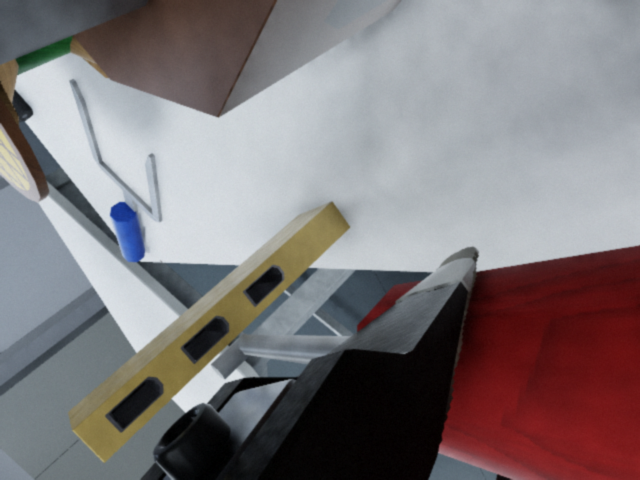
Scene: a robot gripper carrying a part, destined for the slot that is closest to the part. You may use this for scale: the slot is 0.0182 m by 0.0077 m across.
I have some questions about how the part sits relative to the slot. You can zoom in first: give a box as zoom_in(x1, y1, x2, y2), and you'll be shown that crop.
zoom_in(160, 250, 340, 430)
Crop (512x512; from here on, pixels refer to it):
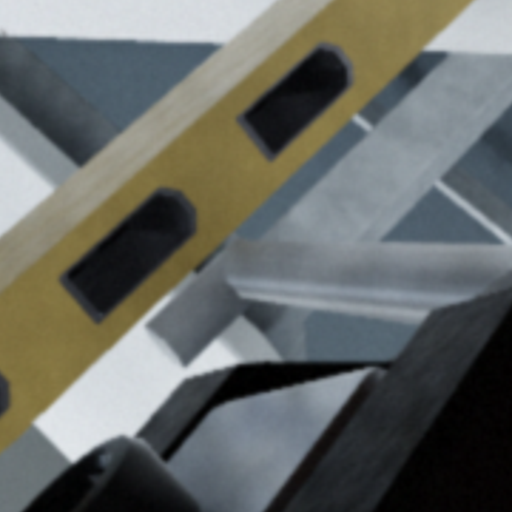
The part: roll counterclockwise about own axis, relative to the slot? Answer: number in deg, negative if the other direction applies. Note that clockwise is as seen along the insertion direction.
0
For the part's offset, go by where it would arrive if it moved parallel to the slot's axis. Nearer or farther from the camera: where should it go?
nearer
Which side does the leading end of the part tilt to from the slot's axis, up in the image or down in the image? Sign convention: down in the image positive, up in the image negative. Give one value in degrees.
1
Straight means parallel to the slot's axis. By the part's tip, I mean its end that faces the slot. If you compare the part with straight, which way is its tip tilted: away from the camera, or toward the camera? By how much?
Away from the camera, 6 degrees
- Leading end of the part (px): (208, 297)
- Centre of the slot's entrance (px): (134, 249)
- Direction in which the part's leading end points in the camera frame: [-0.43, 0.18, 0.88]
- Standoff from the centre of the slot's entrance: 2.04 cm
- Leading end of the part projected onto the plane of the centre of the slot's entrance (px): (158, 287)
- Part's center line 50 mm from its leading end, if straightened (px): (390, 332)
